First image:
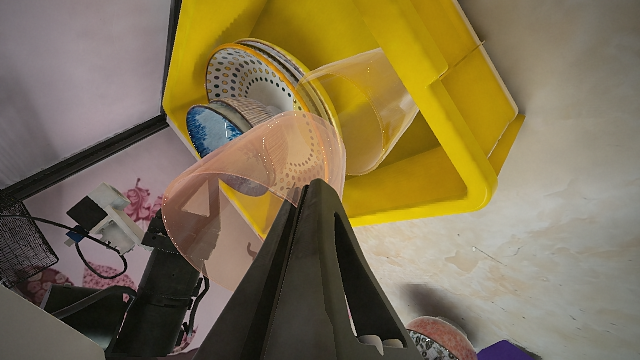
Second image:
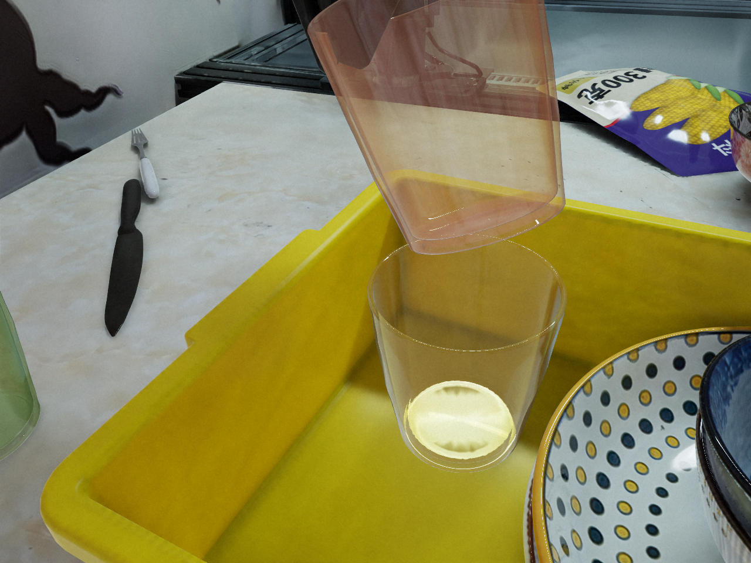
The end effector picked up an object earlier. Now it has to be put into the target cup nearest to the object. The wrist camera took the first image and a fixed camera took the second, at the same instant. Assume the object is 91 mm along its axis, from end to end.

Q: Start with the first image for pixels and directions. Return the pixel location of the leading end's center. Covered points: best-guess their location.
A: (302, 152)
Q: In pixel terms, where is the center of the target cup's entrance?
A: (334, 127)
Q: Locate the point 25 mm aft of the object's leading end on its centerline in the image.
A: (290, 171)
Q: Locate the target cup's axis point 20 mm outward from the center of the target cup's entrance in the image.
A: (316, 140)
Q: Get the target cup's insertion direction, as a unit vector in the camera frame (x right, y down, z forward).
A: [0.64, -0.55, 0.54]
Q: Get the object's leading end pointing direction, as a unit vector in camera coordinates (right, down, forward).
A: [0.26, -0.55, 0.79]
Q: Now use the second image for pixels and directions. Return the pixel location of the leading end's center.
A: (486, 227)
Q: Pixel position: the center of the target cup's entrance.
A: (464, 285)
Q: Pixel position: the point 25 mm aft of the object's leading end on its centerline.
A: (468, 166)
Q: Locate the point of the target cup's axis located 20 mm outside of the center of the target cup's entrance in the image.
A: (466, 246)
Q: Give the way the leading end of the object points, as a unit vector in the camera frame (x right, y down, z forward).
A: [0.32, 0.92, 0.24]
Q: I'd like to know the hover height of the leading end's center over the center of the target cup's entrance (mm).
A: 30.2
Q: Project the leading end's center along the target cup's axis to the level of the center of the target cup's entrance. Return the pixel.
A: (482, 288)
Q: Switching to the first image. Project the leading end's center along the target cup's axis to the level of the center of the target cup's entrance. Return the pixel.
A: (329, 132)
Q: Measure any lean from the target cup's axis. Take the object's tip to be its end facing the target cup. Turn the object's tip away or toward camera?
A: toward
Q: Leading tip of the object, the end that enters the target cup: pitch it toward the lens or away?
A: Toward the lens
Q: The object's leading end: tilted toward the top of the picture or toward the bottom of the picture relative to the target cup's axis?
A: Up
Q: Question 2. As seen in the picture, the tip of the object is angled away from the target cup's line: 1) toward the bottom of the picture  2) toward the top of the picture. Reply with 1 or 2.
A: 2
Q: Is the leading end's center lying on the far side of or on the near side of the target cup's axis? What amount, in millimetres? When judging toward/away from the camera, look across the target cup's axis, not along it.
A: 7.4 mm to the far side
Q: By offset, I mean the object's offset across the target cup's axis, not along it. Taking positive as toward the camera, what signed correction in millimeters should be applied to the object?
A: +7.4 mm
